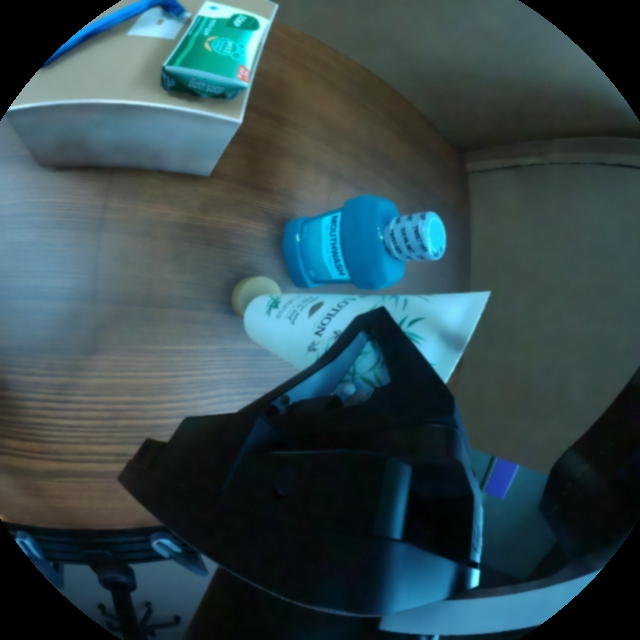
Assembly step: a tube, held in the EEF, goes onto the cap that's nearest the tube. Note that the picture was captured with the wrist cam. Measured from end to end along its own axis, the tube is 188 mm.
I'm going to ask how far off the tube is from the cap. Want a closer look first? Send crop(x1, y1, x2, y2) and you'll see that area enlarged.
crop(170, 200, 430, 460)
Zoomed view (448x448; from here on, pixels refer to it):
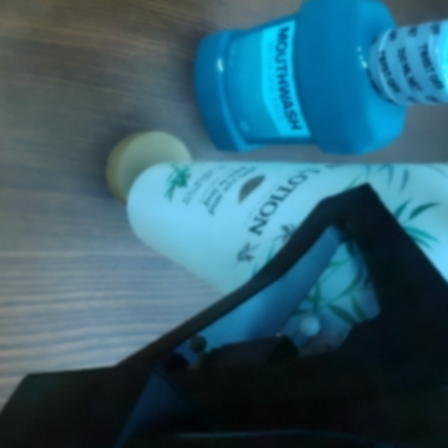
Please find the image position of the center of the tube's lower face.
[168, 206]
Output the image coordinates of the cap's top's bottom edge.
[149, 214]
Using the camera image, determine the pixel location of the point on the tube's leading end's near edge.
[127, 198]
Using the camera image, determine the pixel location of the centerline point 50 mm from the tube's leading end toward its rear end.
[208, 214]
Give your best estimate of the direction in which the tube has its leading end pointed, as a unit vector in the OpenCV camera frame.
[-0.54, -0.08, 0.84]
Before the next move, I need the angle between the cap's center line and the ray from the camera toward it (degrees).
24°
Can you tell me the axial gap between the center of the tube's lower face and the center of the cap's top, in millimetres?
7.5 mm
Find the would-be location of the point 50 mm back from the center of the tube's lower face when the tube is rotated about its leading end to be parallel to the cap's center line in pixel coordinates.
[214, 218]
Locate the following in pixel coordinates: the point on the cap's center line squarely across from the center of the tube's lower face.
[163, 173]
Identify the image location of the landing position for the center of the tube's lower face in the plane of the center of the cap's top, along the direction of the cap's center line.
[162, 204]
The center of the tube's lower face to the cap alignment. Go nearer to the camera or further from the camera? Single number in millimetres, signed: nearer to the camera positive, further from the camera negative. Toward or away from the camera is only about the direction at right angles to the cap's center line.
+6.8
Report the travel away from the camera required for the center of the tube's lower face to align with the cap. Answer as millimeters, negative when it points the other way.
-6.8
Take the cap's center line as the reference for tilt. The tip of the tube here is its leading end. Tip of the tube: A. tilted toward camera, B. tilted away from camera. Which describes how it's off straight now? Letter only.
B
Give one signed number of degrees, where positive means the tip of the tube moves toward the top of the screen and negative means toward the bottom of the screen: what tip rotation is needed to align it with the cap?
2
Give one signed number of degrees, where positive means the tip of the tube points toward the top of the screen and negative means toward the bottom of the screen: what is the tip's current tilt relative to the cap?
-2
